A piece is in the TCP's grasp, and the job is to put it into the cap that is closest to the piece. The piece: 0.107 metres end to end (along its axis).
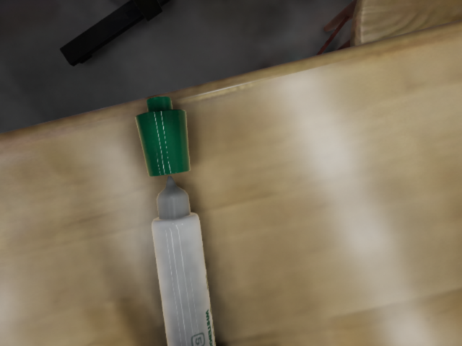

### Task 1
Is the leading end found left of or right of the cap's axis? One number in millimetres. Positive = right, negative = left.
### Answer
0
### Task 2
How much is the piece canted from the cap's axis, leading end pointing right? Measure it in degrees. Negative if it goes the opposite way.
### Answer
1
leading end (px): x=169, y=175
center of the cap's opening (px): x=169, y=173
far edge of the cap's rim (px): x=169, y=173
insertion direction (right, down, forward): [-0.14, -0.99, -0.05]
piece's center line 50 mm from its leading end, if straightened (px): x=189, y=307
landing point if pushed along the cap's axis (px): x=169, y=173
